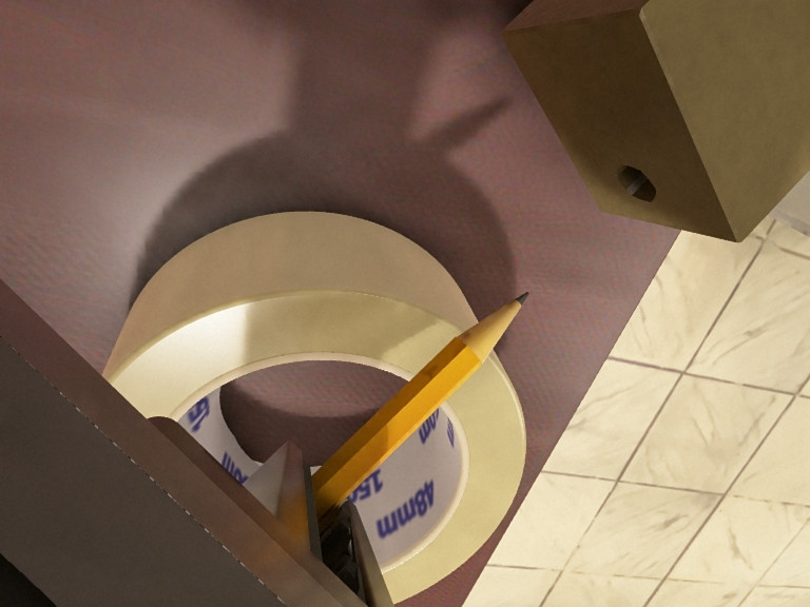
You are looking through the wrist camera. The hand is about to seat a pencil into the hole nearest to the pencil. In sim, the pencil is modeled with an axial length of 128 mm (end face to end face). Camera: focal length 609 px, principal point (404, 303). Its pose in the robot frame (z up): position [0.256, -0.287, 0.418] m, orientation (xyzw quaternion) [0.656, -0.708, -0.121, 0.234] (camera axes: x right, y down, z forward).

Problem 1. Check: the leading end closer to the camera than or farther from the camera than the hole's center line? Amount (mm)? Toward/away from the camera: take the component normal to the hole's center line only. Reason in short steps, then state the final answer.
Leading end at (528, 292), hole at (635, 183)
Gap along the axis ≈ 34.8 mm
Pushed straight in, it lands at (642, 176)
Its miss has a component of 9.8 px closer to the camera
Scale that way ≈ 2.42 px/mm
Offset = 9.8 / 2.42 = 4.0 mm
Final answer: 4.0 mm closer

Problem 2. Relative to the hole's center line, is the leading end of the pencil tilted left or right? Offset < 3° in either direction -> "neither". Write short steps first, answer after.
Leading end at (528, 292)
50 mm back along its center line: (347, 468)
If it were straight, that would be at (351, 472)
The difference has a component of 5.7 px left
At about 5.19 px/mm, that's 5.7 / 5.19 = 1.1 mm
Its back end leans asin(1.1 / 50) = 1° that way, so its leading end points right
Final answer: neither

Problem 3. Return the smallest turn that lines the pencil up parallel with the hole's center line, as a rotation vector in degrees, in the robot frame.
[1, 0, 1]

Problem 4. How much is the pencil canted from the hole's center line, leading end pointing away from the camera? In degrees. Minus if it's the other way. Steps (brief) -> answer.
Leading end at (528, 292)
50 mm back along its center line: (347, 468)
If it were straight, that would be at (351, 472)
The difference has a component of 0.3 px closer to the camera
At about 0.78 px/mm, that's 0.3 / 0.78 = 0.4 mm
Its back end leans asin(0.4 / 50) = 0° that way
Final answer: 0

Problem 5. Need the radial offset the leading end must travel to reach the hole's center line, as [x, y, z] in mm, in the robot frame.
[-2.6, -0.6, -3.1]

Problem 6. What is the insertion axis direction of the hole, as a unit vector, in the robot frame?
[0.54, -0.79, -0.30]
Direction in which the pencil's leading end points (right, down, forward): [0.72, -0.68, 0.11]
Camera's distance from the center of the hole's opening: 14.3 cm
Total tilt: 1°
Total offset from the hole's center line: 4.1 mm
